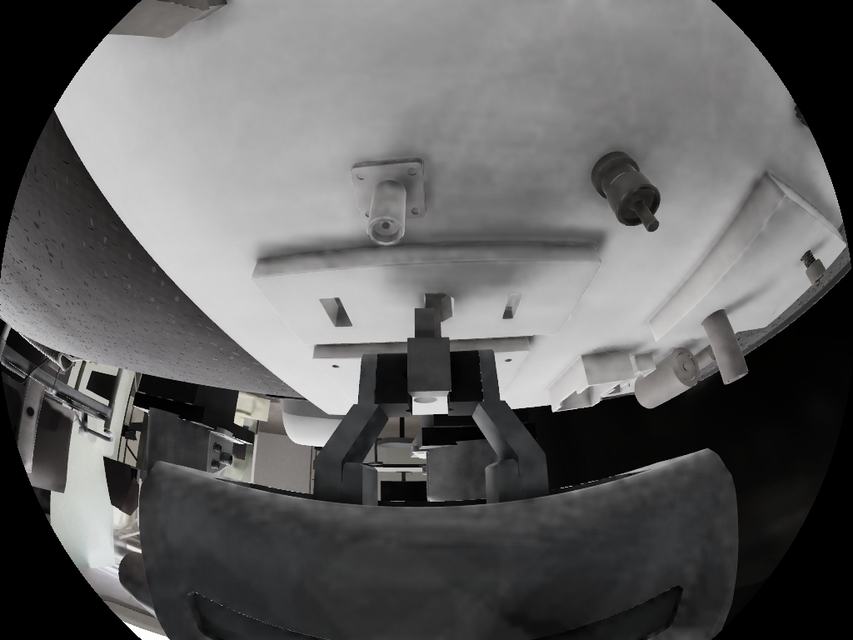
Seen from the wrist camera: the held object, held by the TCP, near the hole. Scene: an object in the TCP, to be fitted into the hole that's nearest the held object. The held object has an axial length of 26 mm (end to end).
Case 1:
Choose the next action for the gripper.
Tilt the object's tail end 12 deg toward the camera, pivoting on its leading end. Shift the object 4.0 mm right and 3.3 mm away from the camera. Then slide it straight in.
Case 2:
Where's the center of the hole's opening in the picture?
(438,308)
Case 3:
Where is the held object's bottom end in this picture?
(427,317)
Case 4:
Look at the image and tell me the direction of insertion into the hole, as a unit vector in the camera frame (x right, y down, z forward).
[-0.03, -0.86, 0.52]
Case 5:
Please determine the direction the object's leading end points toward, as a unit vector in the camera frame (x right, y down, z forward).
[-0.02, -0.94, 0.33]
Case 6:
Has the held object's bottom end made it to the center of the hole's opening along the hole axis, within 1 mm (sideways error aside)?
no
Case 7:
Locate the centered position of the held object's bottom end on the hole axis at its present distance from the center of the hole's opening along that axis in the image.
(439,321)
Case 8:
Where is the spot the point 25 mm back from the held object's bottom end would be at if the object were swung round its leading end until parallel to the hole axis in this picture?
(429,388)
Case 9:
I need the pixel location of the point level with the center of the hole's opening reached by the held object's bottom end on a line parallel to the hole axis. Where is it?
(427,304)
